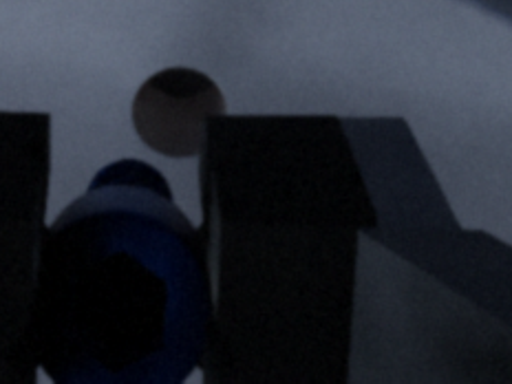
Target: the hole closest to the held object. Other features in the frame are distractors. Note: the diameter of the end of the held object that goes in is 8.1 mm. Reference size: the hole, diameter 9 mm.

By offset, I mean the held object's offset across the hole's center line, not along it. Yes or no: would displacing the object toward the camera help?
Yes
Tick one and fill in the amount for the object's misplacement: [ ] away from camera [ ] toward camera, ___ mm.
Away from camera, 4 mm
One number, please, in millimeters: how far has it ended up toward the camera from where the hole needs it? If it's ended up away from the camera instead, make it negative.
-4 mm
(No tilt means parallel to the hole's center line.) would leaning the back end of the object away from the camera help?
yes
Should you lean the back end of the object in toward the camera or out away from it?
away
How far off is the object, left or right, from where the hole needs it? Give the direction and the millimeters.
4 mm left
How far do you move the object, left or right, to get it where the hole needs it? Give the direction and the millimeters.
4 mm right
